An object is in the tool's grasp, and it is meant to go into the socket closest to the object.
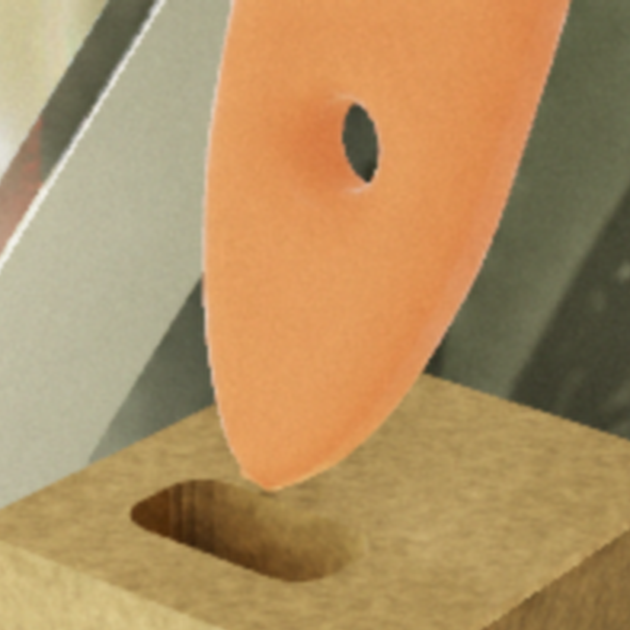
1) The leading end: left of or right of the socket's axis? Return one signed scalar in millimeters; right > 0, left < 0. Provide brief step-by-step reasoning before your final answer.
Leading end at [274, 479], socket at [248, 528]
Gap along the axis ≈ 2.6 mm
Pushed straight in, it lands at [274, 511]
Its miss has a component of 25.1 px right
Scale that way ≈ 13.57 px/mm
Offset = 25.1 / 13.57 = 1.8 mm
So: 1.8
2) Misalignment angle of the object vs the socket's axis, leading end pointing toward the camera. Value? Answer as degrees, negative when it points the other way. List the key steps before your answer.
If it were straight, the object would be seen about 64° from end-on
It's seen about 66° from end-on
Its tail end leans 66 - 64 = 2° away from the camera, so its leading end points toward the camera
So: 2
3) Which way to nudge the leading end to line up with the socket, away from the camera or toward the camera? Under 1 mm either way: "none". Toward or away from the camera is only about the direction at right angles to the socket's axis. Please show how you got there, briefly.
Leading end at [274, 479], socket at [248, 528]
Gap along the axis ≈ 2.6 mm
Pushed straight in, it lands at [274, 511]
Its miss has a component of 18.5 px away from the camera
Scale that way ≈ 6.1 px/mm
Offset = 18.5 / 6.1 = 3.0 mm
So: Toward
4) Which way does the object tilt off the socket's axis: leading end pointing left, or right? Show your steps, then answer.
Leading end at [274, 479]
30 mm back along its center line: [374, 86]
If it were straight, that would be at [282, 74]
The difference has a component of 93.0 px right
At about 14.86 px/mm, that's 93.0 / 14.86 = 6.3 mm
Its tail end leans asin(6.3 / 30) = 12° that way, so its leading end points left
So: Left
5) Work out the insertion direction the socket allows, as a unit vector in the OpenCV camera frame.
[-0.06, 0.84, 0.54]
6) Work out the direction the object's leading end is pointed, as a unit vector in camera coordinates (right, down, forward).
[-0.27, 0.83, 0.49]
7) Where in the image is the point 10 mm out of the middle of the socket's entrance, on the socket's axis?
[250, 403]
